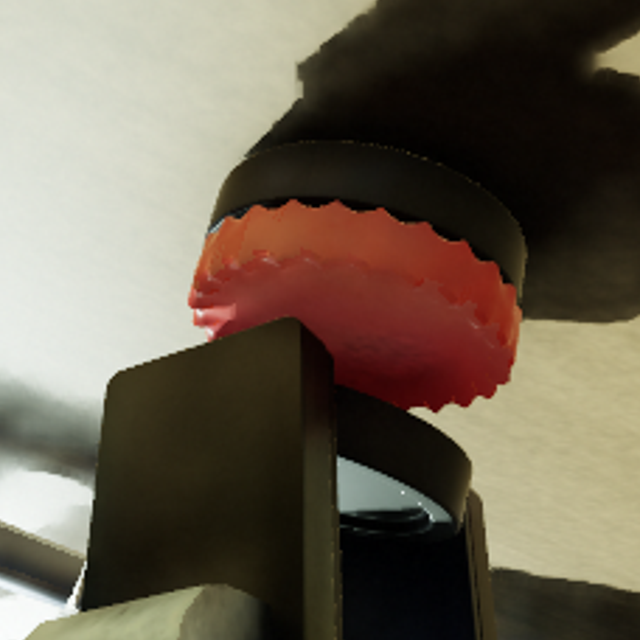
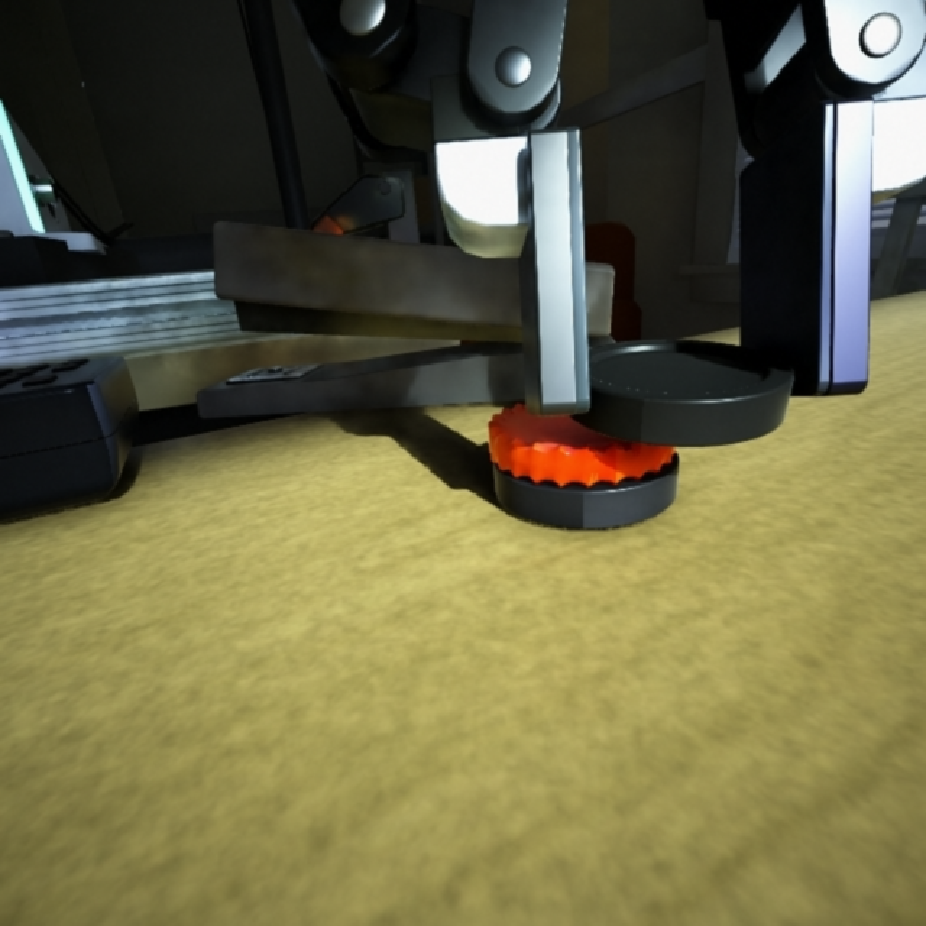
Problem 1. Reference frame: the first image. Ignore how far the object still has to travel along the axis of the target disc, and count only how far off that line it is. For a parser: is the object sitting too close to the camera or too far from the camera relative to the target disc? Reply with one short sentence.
It is too far from the camera.

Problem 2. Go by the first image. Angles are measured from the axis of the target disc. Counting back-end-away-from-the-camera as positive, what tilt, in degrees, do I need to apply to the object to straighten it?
-4 degrees

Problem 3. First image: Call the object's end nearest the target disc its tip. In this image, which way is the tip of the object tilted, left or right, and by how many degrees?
Right, 3 degrees
